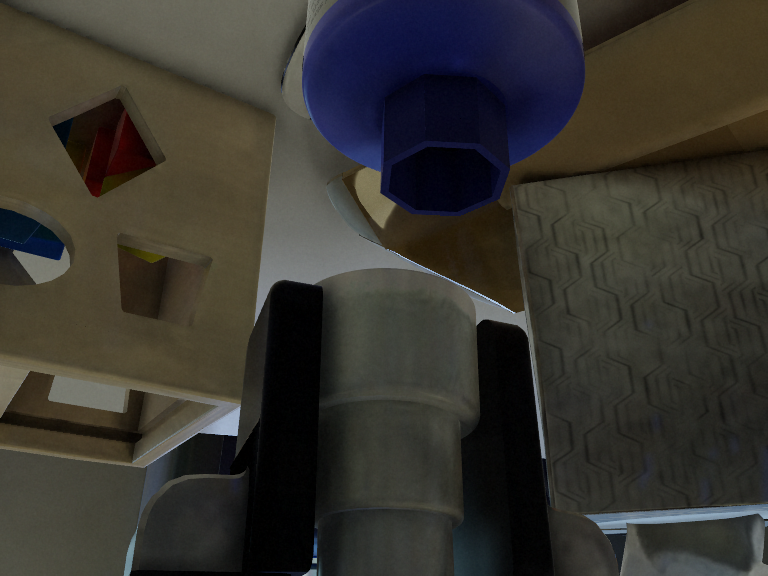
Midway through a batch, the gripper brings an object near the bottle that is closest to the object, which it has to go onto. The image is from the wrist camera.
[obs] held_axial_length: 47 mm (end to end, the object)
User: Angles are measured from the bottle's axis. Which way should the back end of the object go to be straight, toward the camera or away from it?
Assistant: Away from the camera, by 3°.
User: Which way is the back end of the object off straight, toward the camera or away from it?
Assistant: Toward the camera, by 3°.
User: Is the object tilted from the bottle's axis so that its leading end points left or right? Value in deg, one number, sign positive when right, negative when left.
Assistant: -1
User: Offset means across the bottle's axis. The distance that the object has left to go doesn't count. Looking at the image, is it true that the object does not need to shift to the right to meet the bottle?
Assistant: No
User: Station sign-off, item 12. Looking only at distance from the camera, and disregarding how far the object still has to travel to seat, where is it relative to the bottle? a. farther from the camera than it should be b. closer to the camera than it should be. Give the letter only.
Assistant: b
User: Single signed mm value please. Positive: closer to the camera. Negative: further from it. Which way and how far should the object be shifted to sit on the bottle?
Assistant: -0.8
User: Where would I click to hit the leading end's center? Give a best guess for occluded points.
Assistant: (384, 312)
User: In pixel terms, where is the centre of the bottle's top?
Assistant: (443, 181)
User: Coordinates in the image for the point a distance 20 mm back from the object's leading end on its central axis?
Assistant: (383, 440)
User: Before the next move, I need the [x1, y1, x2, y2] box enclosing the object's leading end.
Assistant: [295, 266, 475, 350]
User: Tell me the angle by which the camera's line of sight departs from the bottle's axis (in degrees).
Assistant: 55
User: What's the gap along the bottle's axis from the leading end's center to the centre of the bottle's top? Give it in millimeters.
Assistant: 24.7 mm
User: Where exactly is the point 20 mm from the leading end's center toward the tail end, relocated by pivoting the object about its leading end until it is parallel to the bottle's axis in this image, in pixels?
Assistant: (382, 442)
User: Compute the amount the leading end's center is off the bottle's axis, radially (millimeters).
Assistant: 9.4
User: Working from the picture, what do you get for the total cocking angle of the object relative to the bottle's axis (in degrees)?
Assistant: 3
